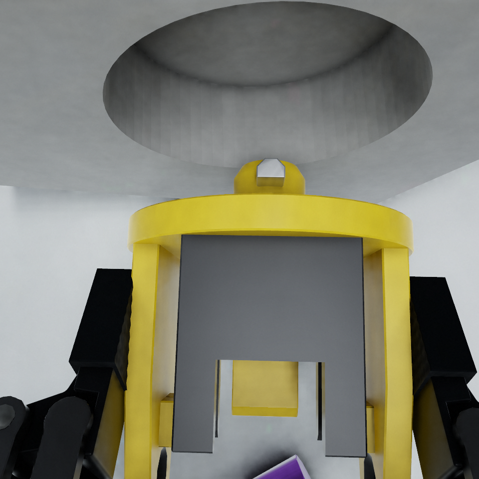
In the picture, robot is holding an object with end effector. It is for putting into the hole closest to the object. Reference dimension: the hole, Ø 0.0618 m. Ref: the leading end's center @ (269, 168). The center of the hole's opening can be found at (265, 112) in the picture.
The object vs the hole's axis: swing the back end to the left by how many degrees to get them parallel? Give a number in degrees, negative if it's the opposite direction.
-4
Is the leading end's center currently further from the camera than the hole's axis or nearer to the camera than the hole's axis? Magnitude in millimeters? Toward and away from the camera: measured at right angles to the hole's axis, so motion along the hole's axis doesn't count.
further, 14.2 mm
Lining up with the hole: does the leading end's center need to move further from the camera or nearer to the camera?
nearer
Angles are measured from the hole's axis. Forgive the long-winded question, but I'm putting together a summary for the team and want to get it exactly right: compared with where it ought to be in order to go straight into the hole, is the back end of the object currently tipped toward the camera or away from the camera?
Away
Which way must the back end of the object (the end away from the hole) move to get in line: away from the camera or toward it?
Toward it
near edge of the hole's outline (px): (259, 2)
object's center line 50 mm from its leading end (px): (266, 399)
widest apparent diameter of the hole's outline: 330 px
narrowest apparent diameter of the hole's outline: 164 px
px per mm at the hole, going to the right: 5.0
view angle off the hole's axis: 63 degrees
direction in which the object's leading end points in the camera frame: [0.02, -0.99, 0.17]
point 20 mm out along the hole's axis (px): (271, 209)
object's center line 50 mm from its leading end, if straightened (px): (281, 400)
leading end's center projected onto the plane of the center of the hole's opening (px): (268, 141)
